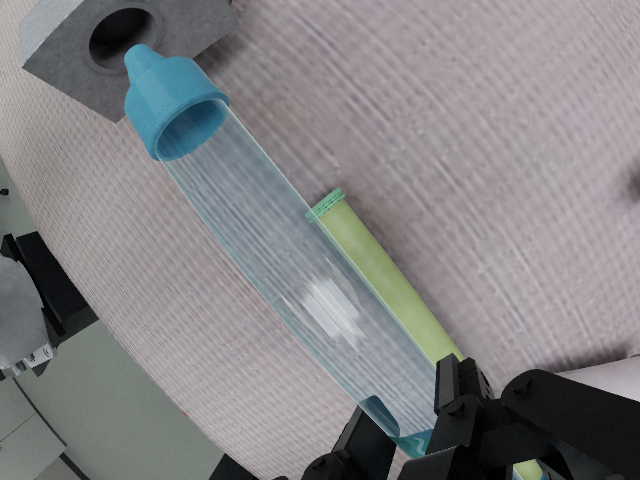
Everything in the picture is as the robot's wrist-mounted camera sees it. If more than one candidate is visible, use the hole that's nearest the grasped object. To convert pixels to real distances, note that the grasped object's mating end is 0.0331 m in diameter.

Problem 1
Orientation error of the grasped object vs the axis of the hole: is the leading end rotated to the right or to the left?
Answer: Left
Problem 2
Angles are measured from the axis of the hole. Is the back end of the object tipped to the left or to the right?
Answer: right
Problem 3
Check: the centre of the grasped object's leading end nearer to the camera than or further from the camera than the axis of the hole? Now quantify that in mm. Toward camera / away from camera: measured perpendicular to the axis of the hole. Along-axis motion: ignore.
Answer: Nearer, 8.0 mm
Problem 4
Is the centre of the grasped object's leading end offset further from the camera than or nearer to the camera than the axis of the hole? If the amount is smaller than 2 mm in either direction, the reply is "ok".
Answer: Nearer
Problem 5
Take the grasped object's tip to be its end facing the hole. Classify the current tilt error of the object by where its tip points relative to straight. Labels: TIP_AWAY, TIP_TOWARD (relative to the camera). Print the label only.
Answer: TIP_TOWARD
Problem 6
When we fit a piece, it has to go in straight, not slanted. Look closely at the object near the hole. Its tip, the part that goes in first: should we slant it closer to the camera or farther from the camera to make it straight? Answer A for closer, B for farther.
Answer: B
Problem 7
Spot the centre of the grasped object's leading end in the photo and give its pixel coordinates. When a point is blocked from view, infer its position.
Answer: (135, 53)
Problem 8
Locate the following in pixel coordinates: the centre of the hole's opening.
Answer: (123, 39)
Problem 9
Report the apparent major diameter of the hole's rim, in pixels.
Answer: 74 px
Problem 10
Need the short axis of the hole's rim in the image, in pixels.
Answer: 54 px
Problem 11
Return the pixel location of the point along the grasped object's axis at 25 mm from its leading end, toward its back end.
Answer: (161, 89)
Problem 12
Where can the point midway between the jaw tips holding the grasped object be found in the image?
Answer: (417, 404)
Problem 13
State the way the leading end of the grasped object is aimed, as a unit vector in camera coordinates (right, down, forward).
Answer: [-0.63, -0.78, -0.03]
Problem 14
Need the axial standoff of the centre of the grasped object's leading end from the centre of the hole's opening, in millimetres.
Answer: 26.0 mm
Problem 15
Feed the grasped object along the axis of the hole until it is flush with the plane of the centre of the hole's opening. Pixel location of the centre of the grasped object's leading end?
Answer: (121, 26)
